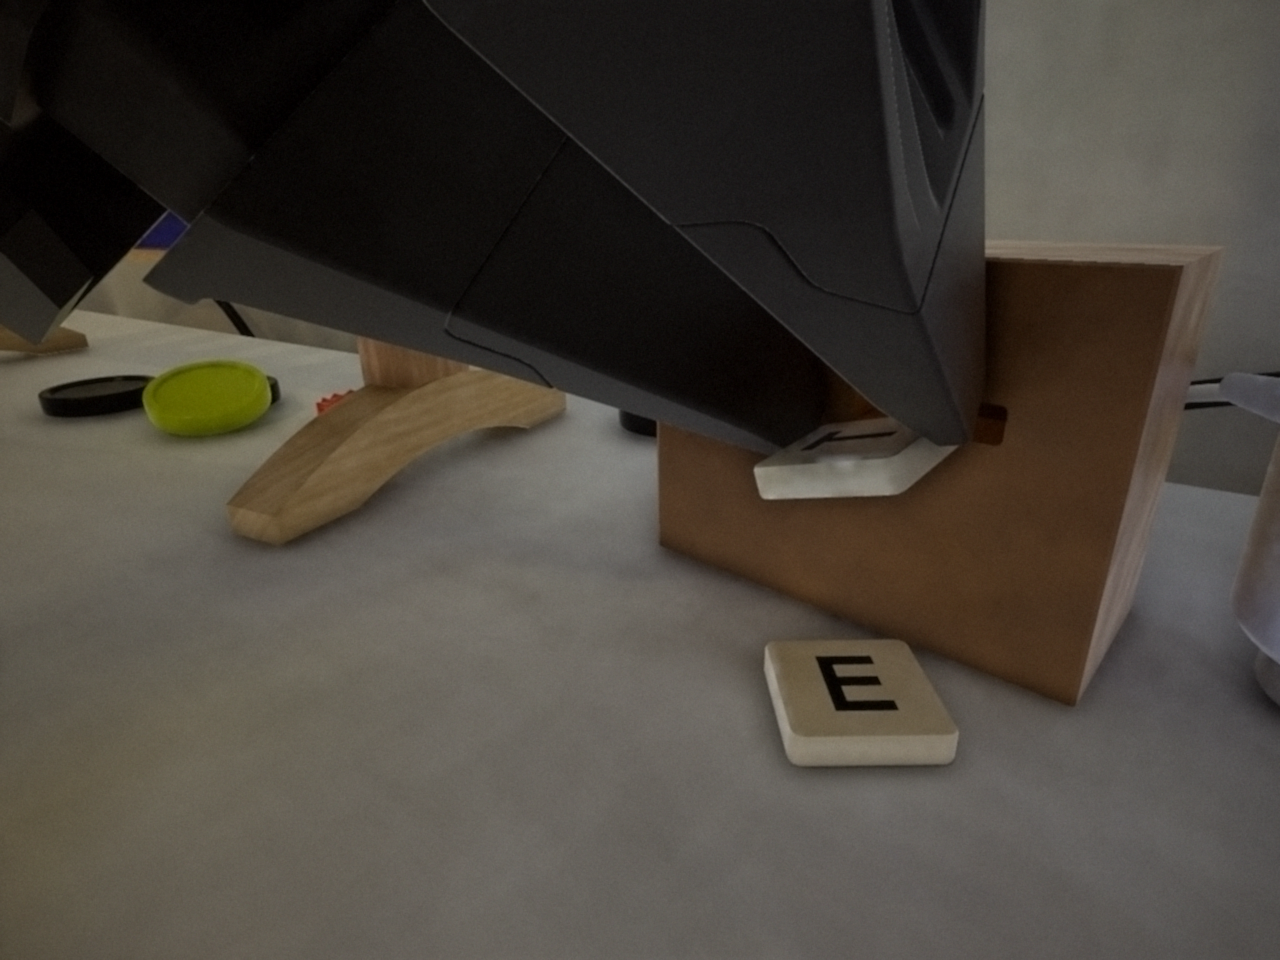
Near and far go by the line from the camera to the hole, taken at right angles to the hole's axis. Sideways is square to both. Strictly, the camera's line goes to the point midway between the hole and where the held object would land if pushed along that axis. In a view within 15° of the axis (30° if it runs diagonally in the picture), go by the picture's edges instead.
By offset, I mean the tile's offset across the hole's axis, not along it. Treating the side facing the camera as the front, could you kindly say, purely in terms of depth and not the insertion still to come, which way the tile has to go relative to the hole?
Toward the front
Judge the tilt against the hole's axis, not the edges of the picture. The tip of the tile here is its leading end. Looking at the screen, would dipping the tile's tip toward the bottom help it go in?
Yes
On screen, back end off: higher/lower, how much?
Lower, 3.5°
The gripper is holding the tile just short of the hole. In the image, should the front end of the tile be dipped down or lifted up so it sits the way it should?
down
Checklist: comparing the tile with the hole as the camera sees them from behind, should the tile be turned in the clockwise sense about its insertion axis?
Yes
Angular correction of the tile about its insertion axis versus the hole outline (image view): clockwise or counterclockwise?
clockwise
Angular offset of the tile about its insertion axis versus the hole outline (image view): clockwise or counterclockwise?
counterclockwise
